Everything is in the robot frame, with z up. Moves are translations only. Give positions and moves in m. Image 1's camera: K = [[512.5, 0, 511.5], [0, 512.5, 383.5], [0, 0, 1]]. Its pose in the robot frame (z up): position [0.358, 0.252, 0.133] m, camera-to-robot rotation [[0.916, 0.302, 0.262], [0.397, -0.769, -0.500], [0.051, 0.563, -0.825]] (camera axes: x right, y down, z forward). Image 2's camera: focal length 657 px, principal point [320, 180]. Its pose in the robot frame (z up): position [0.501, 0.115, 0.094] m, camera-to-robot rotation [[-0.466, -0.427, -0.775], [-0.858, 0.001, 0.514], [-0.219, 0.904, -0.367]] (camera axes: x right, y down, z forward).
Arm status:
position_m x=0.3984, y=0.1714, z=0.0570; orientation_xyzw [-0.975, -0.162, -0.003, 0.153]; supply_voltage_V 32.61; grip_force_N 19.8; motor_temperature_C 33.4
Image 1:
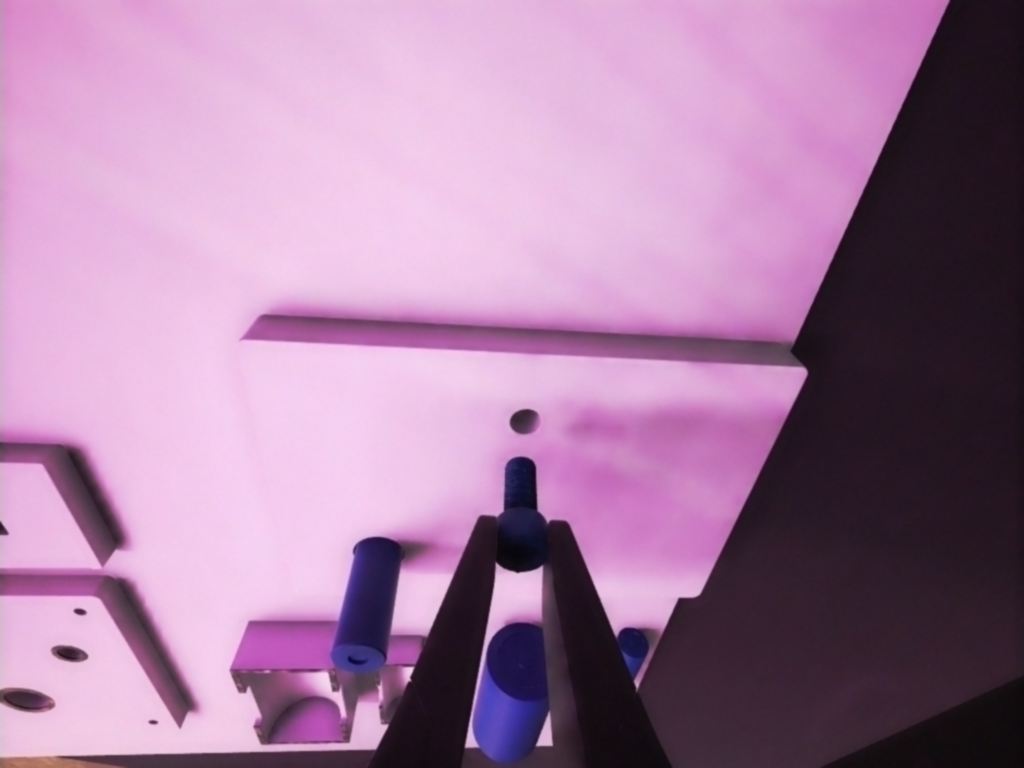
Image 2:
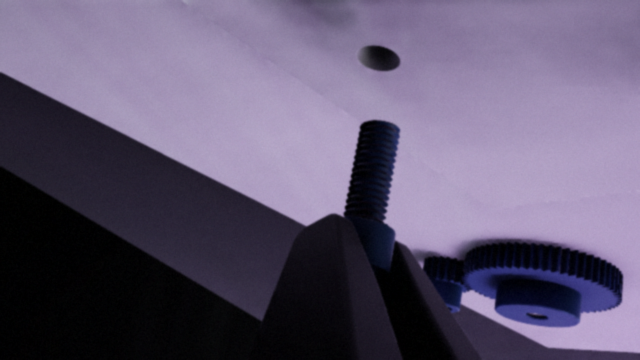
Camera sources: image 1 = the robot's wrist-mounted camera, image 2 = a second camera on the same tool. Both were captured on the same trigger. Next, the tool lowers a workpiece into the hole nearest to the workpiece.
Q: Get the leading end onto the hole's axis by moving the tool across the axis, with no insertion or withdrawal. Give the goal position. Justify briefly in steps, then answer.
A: Now at x=0.3984, y=0.1714, z=0.0570
Move by x=0.0014, y=0.0031, z=0.0000
x: 0.3984 + 0.0014 = 0.3998
y: 0.1714 + 0.0031 = 0.1745
z: 0.0570 + 0.0000 = 0.0570
Answer: x=0.3998, y=0.1745, z=0.0570
